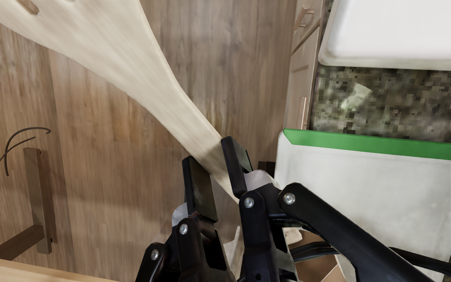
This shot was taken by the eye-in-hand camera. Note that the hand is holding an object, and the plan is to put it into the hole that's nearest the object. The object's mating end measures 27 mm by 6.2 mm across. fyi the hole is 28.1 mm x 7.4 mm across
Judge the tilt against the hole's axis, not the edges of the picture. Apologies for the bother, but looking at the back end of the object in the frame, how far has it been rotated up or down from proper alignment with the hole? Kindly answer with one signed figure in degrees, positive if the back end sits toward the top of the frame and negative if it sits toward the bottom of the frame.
-2°
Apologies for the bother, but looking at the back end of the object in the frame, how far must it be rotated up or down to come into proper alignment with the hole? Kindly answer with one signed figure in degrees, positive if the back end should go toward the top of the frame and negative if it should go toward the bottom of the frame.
+2°
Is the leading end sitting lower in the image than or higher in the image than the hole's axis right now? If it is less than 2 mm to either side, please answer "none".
Higher
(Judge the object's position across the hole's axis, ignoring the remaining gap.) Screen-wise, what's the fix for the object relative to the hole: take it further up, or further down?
Take it further down on the screen.
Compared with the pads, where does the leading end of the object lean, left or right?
Left
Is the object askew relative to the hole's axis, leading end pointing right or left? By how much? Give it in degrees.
Right, 3°
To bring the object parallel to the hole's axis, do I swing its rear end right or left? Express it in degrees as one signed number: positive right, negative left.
3
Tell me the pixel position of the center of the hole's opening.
[307, 255]
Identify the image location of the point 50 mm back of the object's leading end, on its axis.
[269, 219]
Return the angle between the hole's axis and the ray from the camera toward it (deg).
23°
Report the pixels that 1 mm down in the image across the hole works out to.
1.2
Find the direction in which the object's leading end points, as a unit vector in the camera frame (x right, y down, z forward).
[0.49, 0.62, 0.61]
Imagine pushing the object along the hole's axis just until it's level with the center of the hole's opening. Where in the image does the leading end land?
[289, 242]
